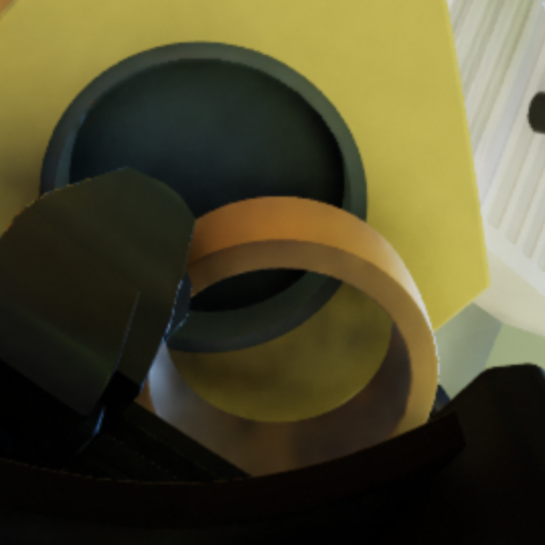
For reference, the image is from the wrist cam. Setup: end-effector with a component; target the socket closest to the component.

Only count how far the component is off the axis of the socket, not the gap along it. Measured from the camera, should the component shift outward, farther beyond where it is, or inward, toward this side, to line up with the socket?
Inward

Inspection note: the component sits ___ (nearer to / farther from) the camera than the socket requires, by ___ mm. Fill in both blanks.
Farther from, 15.7 mm

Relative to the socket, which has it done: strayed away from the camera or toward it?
away

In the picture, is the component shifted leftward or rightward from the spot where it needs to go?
It's shifted rightward.

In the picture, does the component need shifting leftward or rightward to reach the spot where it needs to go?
It needs shifting leftward.

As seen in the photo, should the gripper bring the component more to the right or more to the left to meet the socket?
It should bring it more to the left.
